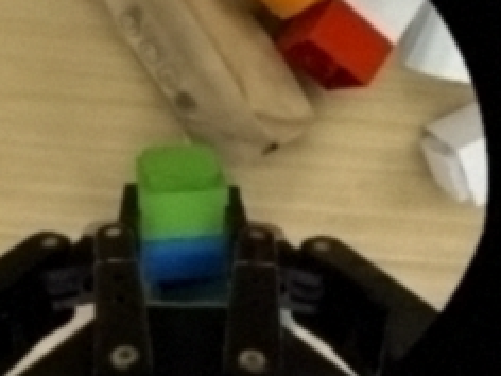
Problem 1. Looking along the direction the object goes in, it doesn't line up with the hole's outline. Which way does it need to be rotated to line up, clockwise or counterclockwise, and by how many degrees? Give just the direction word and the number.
clockwise 6
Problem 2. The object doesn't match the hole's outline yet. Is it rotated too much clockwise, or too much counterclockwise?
It's rotated too much counterclockwise.
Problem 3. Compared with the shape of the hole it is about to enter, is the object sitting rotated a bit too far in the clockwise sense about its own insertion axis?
No
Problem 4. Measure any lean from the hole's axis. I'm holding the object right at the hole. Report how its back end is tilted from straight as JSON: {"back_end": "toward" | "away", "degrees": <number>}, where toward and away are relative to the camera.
{"back_end": "toward", "degrees": 5}
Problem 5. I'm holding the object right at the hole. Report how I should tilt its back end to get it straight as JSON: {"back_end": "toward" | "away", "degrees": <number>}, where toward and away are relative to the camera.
{"back_end": "away", "degrees": 5}
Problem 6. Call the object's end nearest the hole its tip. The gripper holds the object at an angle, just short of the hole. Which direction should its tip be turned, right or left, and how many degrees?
Right, 11 degrees
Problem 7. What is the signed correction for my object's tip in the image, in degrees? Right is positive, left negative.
11°
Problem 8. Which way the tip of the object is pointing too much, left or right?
It points too much to the left.
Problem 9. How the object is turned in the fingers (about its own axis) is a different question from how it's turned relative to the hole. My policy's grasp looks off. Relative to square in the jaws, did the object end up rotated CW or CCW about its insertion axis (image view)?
CCW
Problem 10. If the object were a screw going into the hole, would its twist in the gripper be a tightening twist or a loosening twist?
It would be a loosening twist of 7 degrees.
